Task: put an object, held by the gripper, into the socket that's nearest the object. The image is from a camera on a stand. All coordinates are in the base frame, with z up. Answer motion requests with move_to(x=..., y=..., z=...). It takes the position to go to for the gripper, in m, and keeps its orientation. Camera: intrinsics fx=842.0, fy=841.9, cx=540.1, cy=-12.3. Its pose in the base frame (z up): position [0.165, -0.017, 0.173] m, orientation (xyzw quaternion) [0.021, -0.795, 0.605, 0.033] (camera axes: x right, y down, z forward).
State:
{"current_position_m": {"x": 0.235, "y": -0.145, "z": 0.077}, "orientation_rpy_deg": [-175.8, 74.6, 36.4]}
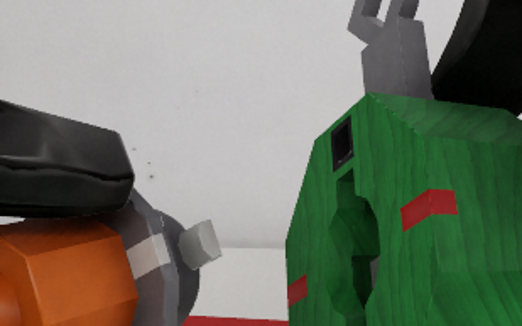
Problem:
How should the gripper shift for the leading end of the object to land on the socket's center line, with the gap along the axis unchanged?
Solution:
move_to(x=0.235, y=-0.146, z=0.079)
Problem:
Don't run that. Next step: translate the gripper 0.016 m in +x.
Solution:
move_to(x=0.251, y=-0.145, z=0.077)
